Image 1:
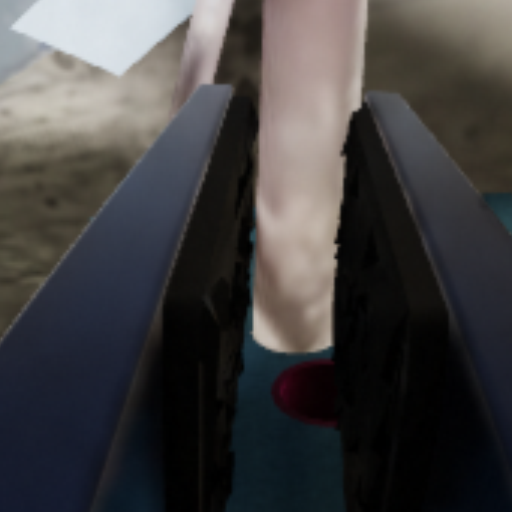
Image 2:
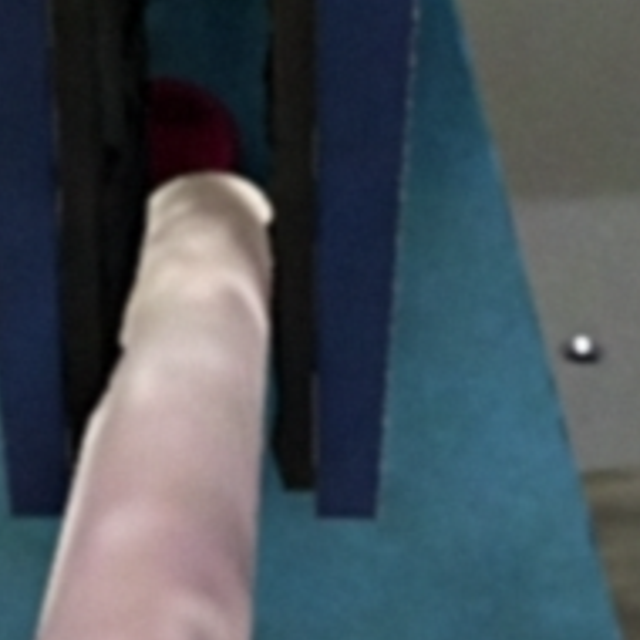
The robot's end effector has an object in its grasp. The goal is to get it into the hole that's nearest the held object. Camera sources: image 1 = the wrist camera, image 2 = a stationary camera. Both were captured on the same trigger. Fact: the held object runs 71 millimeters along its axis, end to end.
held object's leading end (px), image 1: [297, 331]
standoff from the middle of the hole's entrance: 5.8 mm
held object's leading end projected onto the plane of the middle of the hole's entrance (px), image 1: [294, 372]
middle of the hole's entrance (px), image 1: [330, 392]

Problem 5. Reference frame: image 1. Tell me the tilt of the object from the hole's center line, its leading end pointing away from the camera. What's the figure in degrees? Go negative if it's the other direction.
-1
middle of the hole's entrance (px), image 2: [155, 155]
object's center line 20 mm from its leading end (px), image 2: [183, 376]
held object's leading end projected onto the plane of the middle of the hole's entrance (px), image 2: [210, 199]

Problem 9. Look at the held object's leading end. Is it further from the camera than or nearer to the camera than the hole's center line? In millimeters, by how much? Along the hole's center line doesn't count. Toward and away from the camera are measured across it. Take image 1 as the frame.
3.3 mm further

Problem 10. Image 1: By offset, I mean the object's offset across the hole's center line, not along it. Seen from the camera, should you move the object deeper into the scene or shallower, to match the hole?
Shallower

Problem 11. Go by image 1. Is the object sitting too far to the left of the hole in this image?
Yes
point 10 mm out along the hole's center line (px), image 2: [140, 209]
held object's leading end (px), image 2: [205, 231]
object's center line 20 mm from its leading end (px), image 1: [307, 169]

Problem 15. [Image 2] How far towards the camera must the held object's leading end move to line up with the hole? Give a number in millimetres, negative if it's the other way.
+2.6

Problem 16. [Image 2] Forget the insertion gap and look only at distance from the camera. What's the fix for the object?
Move it toward the camera.
